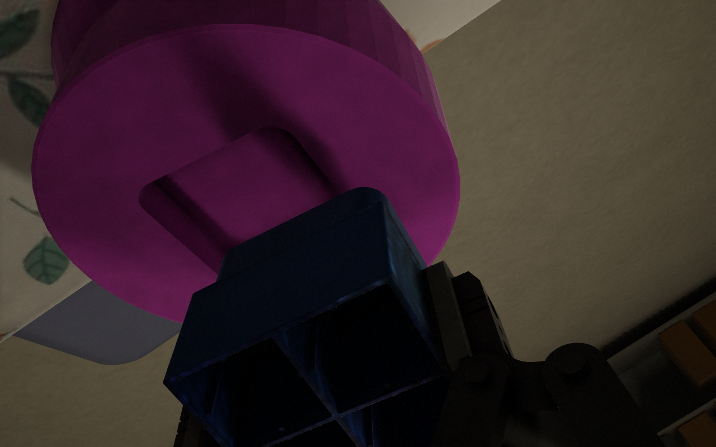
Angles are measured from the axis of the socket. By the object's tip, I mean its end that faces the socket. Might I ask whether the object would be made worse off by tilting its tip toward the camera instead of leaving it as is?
No
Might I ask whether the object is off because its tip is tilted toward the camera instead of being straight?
No
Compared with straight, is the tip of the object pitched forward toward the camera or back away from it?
The tip is pitched back away from the camera.
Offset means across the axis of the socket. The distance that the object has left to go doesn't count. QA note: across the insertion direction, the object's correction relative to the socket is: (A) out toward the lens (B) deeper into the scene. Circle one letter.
A
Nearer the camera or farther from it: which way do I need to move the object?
Nearer the camera.
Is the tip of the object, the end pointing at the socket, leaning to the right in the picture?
Yes
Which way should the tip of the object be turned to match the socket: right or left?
Left
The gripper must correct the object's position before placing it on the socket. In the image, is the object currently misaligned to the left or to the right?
To the right
